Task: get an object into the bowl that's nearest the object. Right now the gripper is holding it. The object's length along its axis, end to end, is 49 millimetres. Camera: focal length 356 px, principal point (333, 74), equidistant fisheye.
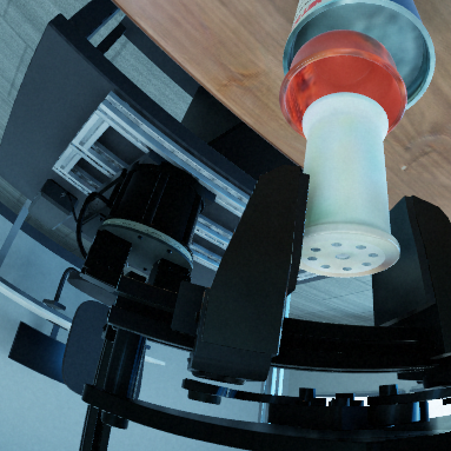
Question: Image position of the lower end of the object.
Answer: (345, 124)
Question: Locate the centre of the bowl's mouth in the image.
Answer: (343, 105)
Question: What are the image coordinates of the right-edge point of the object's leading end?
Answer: (387, 124)
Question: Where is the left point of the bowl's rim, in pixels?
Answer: (284, 105)
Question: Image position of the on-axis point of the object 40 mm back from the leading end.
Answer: (343, 228)
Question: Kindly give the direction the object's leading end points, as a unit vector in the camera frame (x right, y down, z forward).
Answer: [0.04, -0.60, 0.80]
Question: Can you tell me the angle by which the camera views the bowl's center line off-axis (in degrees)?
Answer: 41°
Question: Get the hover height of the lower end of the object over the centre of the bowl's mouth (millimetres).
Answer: 10.0 mm
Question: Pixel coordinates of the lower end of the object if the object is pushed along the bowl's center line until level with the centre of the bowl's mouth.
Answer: (345, 105)
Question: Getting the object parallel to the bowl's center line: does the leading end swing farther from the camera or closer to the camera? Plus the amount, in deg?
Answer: farther, 1°
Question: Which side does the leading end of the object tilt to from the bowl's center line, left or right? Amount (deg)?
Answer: right, 1°
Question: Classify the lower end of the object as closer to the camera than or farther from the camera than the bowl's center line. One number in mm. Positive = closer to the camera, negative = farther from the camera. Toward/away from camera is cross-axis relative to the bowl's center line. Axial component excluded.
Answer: -0.1
